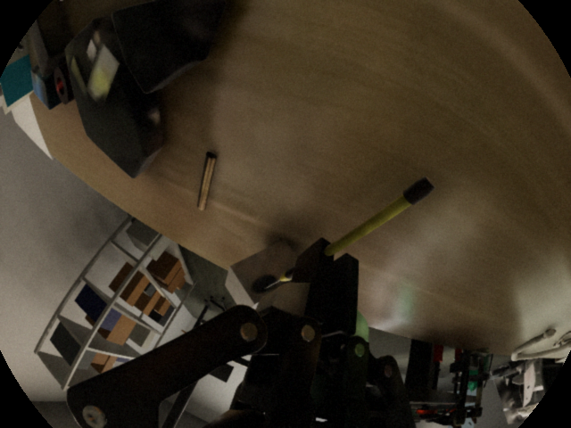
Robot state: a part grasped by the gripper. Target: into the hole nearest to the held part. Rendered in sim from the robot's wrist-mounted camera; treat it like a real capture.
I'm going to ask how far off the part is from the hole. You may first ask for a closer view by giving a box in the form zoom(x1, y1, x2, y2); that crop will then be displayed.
zoom(230, 220, 330, 320)
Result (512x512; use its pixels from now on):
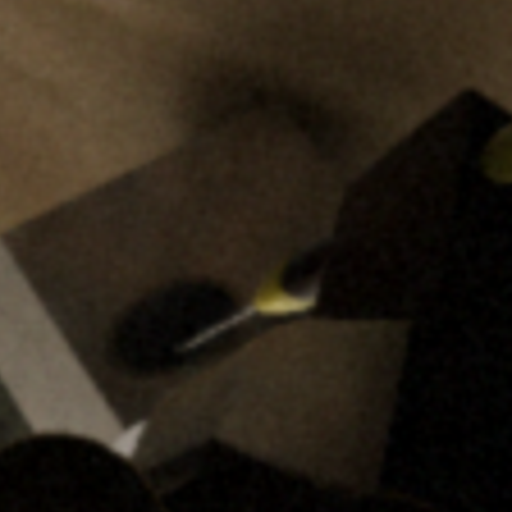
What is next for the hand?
Tilt the part's rear end 12 degrees to the left, pivoting on its leading end. Shift the part 1.9 mm to the right and 5.9 mm toward the top of the picture. Then guide it straight in.
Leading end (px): (171, 351)
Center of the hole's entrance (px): (176, 326)
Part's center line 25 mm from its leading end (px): (269, 297)
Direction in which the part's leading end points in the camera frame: [-0.51, 0.51, 0.69]
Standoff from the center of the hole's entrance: 6.6 mm
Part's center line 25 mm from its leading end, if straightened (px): (224, 286)
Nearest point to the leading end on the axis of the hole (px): (188, 310)
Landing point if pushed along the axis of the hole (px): (160, 365)
